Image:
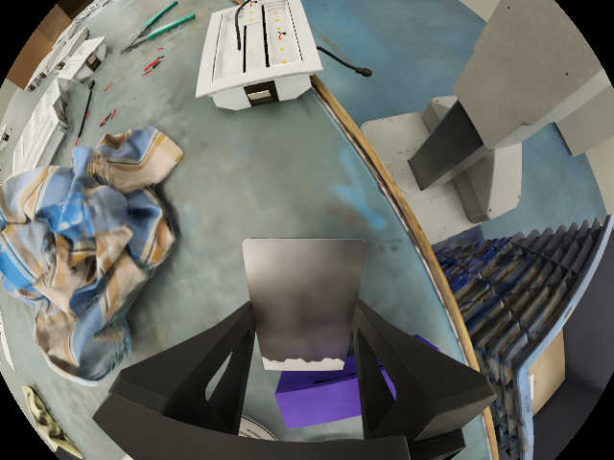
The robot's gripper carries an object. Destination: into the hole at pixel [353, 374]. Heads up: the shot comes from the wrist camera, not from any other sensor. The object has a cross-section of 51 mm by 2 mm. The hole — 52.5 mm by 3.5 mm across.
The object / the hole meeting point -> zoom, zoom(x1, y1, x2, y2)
zoom(160, 190, 410, 440)
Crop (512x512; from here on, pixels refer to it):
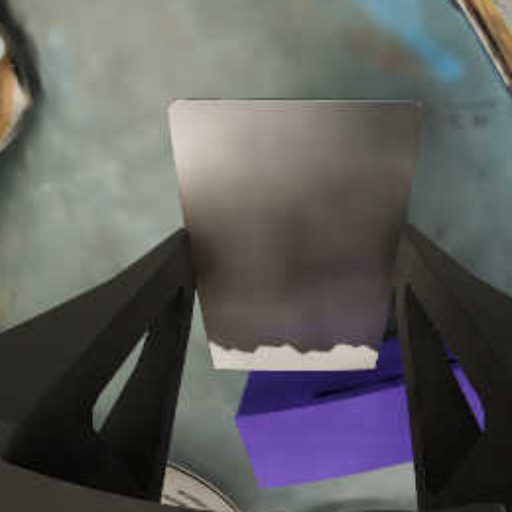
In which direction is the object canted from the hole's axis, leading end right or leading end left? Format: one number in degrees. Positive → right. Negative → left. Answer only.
-11
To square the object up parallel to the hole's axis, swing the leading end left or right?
Right
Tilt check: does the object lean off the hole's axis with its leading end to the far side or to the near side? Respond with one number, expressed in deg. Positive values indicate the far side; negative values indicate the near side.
33
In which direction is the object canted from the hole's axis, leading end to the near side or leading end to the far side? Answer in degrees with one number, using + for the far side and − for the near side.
33
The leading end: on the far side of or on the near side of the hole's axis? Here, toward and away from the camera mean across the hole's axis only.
Far side
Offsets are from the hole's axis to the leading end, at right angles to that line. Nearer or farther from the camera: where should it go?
nearer
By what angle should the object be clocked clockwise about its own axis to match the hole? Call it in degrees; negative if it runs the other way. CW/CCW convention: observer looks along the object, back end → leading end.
-1
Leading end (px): [294, 368]
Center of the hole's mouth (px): [395, 377]
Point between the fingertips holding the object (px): [295, 246]
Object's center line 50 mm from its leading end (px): [294, 261]
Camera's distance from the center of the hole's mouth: 15.8 cm
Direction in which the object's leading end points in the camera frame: [-0.01, 0.92, 0.40]
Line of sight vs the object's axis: 32°
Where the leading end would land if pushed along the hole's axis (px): [302, 394]
